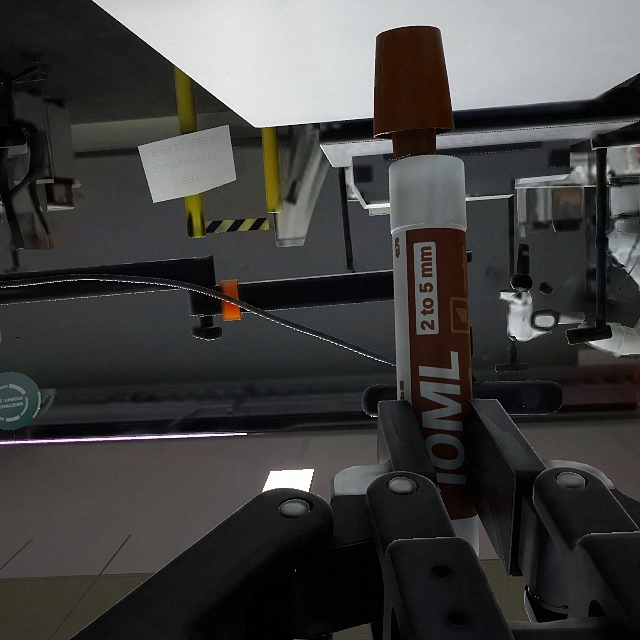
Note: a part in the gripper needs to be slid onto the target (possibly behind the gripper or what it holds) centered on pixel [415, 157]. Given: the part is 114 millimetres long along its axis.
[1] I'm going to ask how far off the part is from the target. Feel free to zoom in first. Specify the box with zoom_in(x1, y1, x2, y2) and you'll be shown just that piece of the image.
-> zoom_in(310, 110, 520, 320)
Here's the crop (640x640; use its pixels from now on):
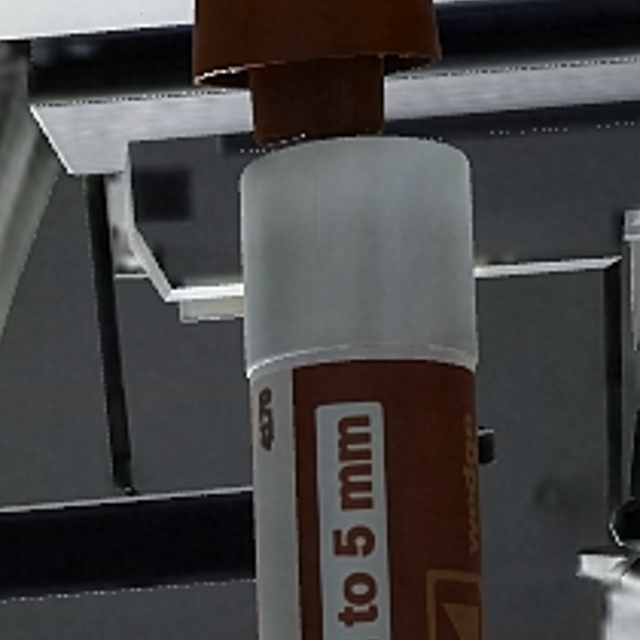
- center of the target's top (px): (320, 143)
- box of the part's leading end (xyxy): [240, 134, 469, 201]
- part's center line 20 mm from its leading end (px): (363, 421)
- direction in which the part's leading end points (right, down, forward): [-0.02, -1.00, 0.09]
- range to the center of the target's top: 18.1 cm
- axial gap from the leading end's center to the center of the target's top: 0.21 cm
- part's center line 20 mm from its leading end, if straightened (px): (367, 425)
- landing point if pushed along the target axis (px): (352, 142)
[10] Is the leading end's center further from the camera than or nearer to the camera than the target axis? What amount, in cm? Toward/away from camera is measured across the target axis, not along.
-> Unclear from this view: somewhere between 0.80 cm nearer and 0.50 cm further. I'd look again from closer, or from another side.
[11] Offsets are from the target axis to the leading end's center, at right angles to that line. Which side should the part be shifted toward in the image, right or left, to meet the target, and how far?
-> Left, 2.5 mm
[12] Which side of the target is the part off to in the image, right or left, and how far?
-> Right, 2.5 mm
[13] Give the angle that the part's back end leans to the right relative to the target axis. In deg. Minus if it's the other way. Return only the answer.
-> -1
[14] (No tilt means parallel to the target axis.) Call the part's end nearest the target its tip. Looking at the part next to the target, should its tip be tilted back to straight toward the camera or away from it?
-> Its tip should be tilted back toward the camera.
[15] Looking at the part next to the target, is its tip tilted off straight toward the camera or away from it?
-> Its tip is tilted off away from the camera.
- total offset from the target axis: 0.33 cm
